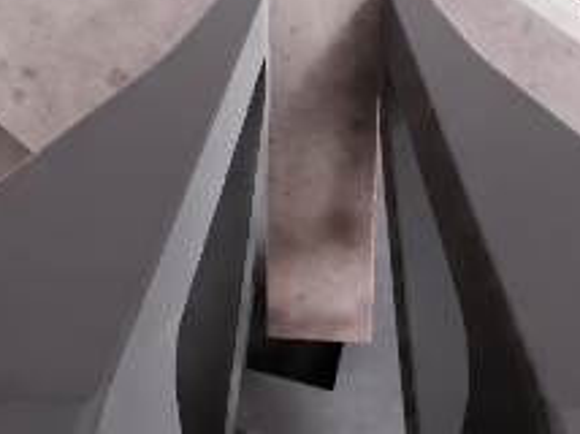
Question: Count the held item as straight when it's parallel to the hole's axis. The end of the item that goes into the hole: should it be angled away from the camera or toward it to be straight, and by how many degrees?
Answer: Toward the camera, 4.3°
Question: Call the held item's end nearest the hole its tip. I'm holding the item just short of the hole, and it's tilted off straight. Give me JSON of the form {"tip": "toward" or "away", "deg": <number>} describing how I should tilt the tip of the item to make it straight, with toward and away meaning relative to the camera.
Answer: {"tip": "toward", "deg": 4.3}
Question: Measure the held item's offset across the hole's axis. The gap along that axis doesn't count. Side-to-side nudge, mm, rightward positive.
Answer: -4.3 mm
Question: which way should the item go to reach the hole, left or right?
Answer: left
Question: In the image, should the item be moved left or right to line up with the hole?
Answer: Left
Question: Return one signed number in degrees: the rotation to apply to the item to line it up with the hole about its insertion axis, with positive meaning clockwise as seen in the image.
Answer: 8.8
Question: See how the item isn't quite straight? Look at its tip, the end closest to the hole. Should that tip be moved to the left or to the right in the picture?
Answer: Left
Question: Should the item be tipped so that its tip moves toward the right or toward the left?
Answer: Its tip should move toward the left.
